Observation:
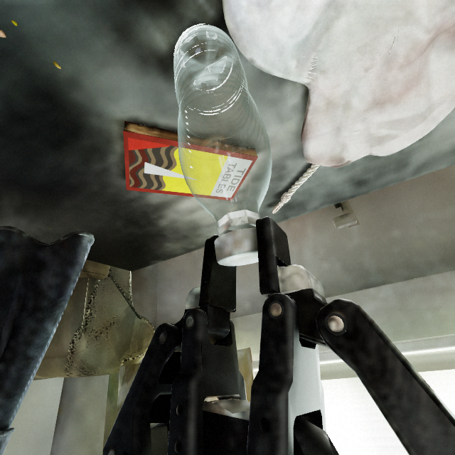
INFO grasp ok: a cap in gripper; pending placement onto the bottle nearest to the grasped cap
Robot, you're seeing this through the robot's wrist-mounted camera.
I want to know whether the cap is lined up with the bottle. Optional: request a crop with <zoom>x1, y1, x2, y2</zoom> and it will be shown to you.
<zoom>190, 180, 290, 280</zoom>
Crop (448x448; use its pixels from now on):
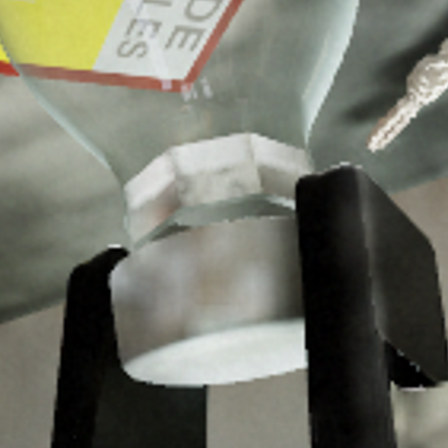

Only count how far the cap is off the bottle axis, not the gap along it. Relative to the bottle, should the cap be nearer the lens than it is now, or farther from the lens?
Farther

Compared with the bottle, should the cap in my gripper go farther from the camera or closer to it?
It should go farther from the camera.
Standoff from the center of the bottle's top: 3 mm
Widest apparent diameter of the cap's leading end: 244 px
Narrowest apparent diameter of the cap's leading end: 76 px
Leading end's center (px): (230, 262)
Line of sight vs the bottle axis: 64°
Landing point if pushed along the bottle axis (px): (225, 237)

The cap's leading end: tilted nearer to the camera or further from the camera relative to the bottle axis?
Nearer

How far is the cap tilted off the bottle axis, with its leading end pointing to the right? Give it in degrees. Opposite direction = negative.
1

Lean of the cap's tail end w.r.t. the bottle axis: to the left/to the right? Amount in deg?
1° left
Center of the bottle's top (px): (228, 243)
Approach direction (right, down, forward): [-0.14, -0.87, 0.47]
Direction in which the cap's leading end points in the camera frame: [-0.15, -0.92, 0.36]
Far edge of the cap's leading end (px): (236, 294)
